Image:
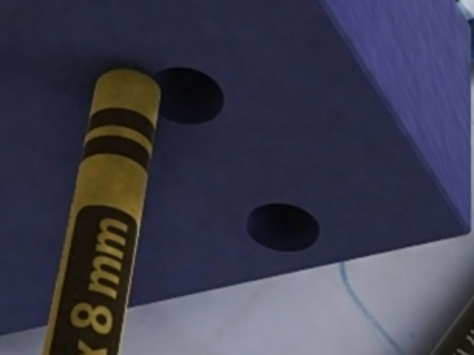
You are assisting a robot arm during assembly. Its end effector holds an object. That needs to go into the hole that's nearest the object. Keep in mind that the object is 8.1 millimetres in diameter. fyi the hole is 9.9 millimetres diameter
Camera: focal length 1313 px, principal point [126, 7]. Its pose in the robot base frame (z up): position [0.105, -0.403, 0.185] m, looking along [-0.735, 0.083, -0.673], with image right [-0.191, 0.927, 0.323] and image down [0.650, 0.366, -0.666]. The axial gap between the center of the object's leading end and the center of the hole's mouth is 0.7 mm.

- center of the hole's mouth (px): [184, 96]
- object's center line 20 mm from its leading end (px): [103, 226]
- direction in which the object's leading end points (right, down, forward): [0.14, -0.75, 0.64]
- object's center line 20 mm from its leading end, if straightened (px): [95, 211]
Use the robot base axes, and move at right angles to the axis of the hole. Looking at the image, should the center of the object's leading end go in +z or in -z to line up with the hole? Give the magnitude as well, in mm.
+z, 1.4 mm
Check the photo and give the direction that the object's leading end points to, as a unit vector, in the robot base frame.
[-0.99, -0.09, 0.12]
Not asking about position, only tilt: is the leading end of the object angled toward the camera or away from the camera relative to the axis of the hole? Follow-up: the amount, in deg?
toward, 7°
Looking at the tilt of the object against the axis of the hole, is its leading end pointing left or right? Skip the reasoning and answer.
left
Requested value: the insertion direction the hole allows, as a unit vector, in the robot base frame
[-1.00, 0.00, 0.00]
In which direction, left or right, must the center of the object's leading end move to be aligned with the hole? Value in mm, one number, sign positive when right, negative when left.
7.0
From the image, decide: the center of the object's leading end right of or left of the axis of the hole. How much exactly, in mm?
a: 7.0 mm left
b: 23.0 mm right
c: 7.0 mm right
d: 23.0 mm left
a
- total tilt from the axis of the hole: 8°
